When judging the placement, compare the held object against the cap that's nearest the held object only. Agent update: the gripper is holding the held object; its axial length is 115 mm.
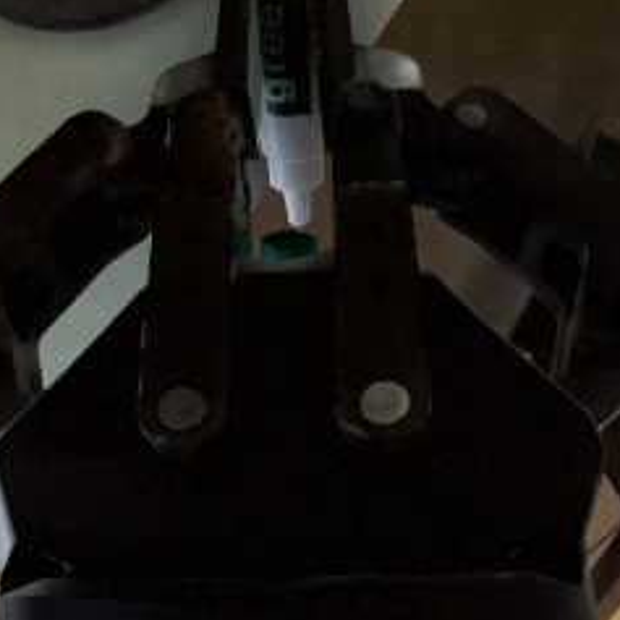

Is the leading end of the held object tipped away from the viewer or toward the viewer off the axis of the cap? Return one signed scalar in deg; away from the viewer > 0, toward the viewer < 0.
4
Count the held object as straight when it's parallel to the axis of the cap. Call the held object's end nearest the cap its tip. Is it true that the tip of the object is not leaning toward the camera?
Yes
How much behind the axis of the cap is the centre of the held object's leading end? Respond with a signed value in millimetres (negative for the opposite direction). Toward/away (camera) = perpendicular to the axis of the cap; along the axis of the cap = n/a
-2.6
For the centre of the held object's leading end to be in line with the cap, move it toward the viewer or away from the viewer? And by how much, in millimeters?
2.6 mm away
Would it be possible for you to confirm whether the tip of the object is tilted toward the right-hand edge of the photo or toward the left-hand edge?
It is tilted toward the right-hand edge.
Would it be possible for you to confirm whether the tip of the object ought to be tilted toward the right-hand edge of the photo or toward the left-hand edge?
It ought to be tilted toward the left-hand edge.
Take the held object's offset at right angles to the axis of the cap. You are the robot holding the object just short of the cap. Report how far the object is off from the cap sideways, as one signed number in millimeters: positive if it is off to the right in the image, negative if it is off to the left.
+2.6 mm
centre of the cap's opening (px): [288, 239]
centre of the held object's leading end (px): [299, 228]
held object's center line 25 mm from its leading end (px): [294, 131]
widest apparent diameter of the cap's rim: 54 px
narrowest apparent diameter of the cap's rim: 18 px
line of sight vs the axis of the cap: 69°
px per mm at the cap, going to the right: 4.1
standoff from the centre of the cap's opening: 3.9 mm
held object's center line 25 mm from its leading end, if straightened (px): [301, 129]
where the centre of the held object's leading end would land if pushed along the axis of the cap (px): [299, 243]
